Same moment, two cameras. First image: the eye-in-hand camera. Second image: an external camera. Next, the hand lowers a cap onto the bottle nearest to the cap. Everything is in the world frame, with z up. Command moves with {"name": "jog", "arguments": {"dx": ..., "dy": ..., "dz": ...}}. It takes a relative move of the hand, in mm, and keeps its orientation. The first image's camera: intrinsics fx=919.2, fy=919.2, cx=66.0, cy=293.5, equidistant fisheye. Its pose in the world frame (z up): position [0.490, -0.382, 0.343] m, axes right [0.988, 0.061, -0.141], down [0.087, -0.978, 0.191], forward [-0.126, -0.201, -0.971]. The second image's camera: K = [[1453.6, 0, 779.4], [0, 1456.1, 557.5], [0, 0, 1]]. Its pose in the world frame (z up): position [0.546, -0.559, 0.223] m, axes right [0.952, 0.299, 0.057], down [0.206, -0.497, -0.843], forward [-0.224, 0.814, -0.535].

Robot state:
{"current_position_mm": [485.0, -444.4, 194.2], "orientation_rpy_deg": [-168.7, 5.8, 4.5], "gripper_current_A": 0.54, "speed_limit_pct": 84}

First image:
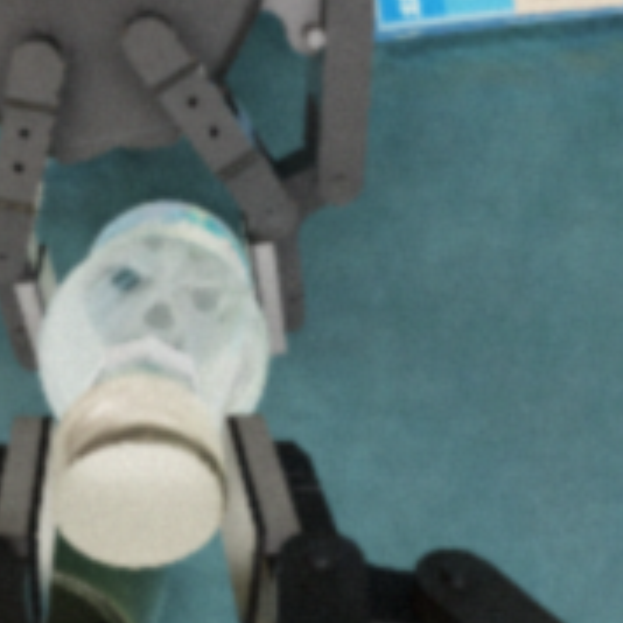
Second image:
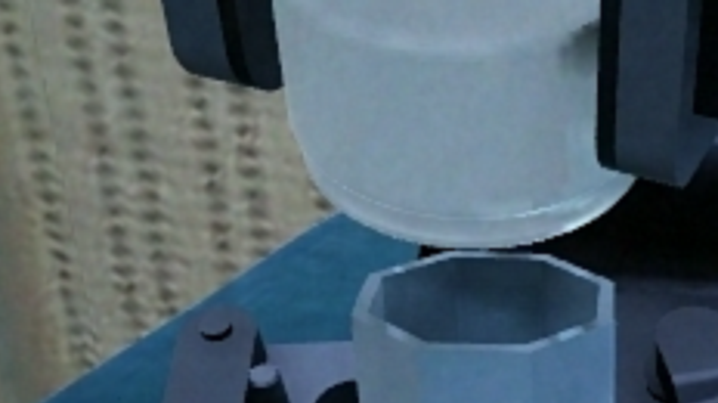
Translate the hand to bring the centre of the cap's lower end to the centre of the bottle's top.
{"name": "jog", "arguments": {"dx": 0.0, "dy": 0.2, "dz": -14.8}}
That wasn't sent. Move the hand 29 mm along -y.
{"name": "jog", "arguments": {"dx": 0.0, "dy": -29.0, "dz": 0.0}}
